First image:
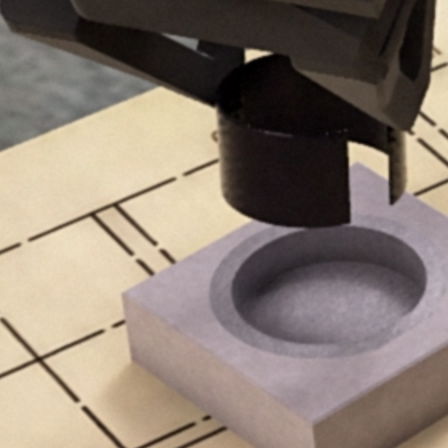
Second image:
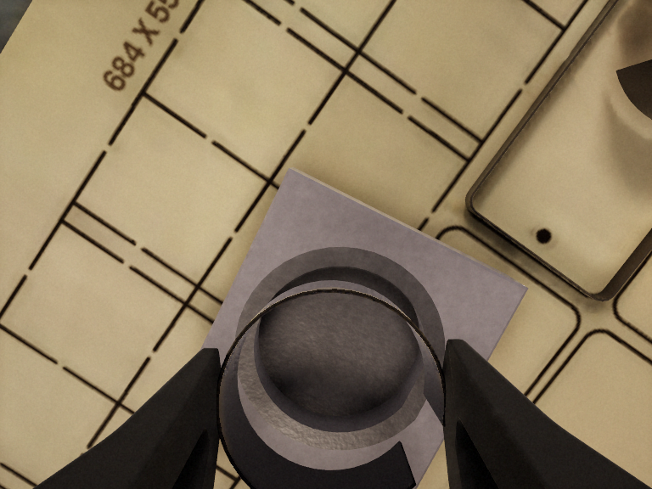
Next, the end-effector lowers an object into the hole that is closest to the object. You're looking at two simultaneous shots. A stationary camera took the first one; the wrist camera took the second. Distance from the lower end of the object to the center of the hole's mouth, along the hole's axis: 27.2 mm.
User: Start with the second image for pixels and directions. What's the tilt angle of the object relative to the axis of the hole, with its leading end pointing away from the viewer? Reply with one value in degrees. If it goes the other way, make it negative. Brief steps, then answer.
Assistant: Leading end at (330, 376)
20 mm back along its center line: (331, 401)
If it were straight, that would be at (331, 413)
The difference has a component of 12.5 px toward the viewer
At about 4.97 px/mm, that's 12.5 / 4.97 = 2.5 mm
Its back end leans asin(2.5 / 20) = 7° that way, so its leading end points away from the viewer
Final answer: 7
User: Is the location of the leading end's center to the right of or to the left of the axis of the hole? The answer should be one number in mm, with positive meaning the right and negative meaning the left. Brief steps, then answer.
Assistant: Leading end at (330, 376), hole at (339, 351)
Gap along the axis ≈ 27.2 mm
Pushed straight in, it lands at (330, 341)
Its miss has a component of 8.8 px to the left
Scale that way ≈ 3.7 px/mm
Offset = 8.8 / 3.7 = 2.4 mm
Final answer: -2.4
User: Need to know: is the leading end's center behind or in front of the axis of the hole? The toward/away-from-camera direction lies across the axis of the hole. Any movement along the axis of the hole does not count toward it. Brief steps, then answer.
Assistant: The second image: leading end at (330, 376), hole at (339, 351)
The first image: leading end at (313, 182), hole at (328, 283)
Let g be the gap along the axis, d the offset away from the second image's camera, and s the offset to the right in the second image
s ≈ -2.4 mm
In the second image it looks 5.6 mm out along the axis: 0.31 g + 0.95 d + 0.02 s = 5.6
In the first image it looks 23.9 mm out along the axis: 0.8 g - 0.54 d - 0.26 s = 23.9
Solving: g = 27.1 mm, d = -2.9 mm
Final answer: in front
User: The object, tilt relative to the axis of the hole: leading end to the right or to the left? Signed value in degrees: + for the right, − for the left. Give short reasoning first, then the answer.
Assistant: Leading end at (330, 376)
20 mm back along its center line: (331, 401)
If it were straight, that would be at (331, 413)
The difference has a component of 0.6 px to the right
At about 5.21 px/mm, that's 0.6 / 5.21 = 0.1 mm
Its back end leans asin(0.1 / 20) = 0° that way
Final answer: 0
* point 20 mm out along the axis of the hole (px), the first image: (321, 215)
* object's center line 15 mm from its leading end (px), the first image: (311, 124)
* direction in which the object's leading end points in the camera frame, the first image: [0.01, 0.86, 0.52]
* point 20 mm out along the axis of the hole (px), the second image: (341, 377)
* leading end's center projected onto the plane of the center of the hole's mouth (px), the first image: (324, 275)
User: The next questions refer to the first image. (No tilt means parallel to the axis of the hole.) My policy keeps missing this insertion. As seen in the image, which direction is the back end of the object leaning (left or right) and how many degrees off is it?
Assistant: Right, 3 degrees
